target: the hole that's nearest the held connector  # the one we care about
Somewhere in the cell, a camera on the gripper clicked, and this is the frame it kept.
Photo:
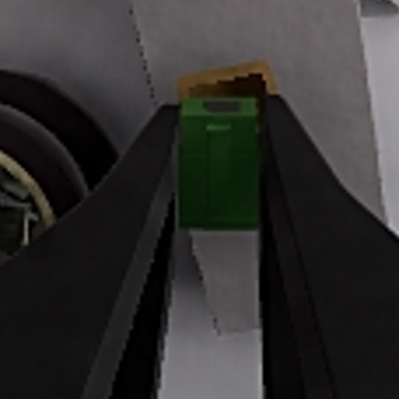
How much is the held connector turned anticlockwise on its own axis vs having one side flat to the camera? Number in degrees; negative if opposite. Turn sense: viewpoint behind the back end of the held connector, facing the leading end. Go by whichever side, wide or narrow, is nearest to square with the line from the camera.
1.8

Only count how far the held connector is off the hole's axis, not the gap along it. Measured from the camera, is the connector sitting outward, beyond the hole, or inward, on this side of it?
Outward

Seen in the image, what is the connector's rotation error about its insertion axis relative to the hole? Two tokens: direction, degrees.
clockwise 11.5

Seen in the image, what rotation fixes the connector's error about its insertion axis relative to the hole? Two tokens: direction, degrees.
anticlockwise 11.5

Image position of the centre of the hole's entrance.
(236, 136)

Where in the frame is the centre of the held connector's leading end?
(219, 150)

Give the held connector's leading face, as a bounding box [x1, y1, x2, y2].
[177, 94, 261, 201]

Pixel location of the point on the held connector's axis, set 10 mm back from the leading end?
(218, 179)

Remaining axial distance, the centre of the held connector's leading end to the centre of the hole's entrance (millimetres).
1.1 mm

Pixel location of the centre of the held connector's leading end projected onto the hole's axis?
(236, 139)

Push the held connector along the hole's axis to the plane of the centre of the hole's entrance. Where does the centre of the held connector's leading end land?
(219, 147)
